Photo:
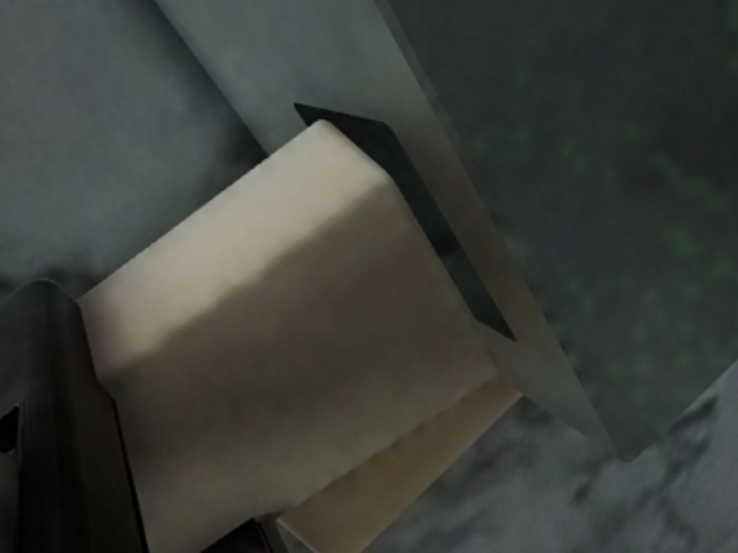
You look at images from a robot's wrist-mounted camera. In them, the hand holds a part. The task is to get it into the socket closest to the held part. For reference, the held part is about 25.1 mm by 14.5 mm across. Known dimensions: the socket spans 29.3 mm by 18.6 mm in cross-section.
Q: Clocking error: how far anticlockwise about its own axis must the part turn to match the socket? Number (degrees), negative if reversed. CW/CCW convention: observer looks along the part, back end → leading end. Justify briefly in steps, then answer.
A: Across its leading end, its midline runs from [352, 138] to [466, 327]
Matched to the socket, that would run from [349, 136] to [470, 331]
So it's rolled about 3° clockwise
Final answer: 3

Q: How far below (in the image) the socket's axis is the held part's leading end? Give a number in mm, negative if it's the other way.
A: 2.5

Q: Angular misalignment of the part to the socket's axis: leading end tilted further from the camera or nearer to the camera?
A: nearer

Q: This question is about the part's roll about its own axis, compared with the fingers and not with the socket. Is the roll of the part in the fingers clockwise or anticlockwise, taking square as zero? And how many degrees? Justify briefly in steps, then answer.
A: Across its leading end, its midline runs from [352, 138] to [466, 327]
Square in the fingers, that would run from [349, 136] to [470, 331]
So it's rolled about 3° clockwise
Final answer: clockwise, 3°

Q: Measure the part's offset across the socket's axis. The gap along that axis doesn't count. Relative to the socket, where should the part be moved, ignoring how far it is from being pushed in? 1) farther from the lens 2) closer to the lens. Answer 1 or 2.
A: 1

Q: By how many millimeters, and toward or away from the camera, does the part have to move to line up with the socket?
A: 8.5 mm away from the camera.
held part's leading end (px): [416, 243]
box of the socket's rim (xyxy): [290, 101, 519, 344]
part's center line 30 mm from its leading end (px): [155, 426]
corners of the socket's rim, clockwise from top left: [290, 101], [388, 123], [519, 344], [412, 282]
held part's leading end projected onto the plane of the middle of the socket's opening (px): [441, 221]
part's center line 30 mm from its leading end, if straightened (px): [168, 472]
